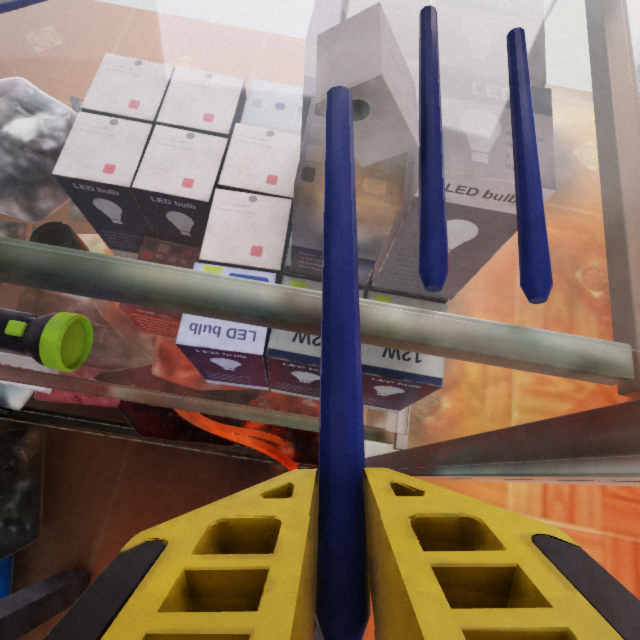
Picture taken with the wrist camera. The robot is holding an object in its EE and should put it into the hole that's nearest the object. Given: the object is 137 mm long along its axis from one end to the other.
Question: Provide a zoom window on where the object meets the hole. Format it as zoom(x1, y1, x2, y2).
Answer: zoom(190, 0, 420, 230)
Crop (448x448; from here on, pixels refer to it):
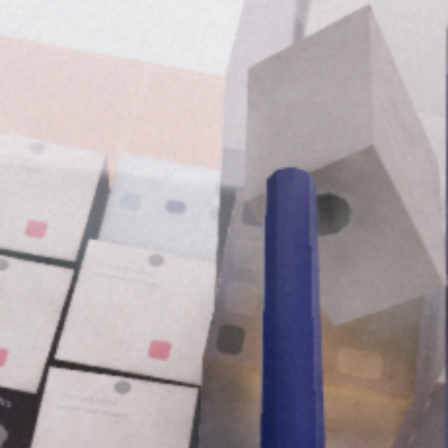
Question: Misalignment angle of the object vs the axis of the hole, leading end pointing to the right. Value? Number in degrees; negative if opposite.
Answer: -1
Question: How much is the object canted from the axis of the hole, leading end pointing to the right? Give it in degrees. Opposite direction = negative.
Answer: -1
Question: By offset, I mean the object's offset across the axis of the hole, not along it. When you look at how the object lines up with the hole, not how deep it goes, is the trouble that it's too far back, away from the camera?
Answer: No
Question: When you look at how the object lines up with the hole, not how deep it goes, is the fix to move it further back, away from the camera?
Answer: Yes
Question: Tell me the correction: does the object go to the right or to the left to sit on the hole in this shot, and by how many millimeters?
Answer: To the right, 5.6 millimeters
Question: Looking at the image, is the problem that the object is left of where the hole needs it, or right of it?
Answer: It's left of it.
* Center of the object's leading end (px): (290, 188)
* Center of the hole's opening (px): (324, 215)
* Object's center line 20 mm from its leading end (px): (290, 292)
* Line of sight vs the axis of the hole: 45 deg
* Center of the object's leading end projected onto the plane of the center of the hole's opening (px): (290, 136)
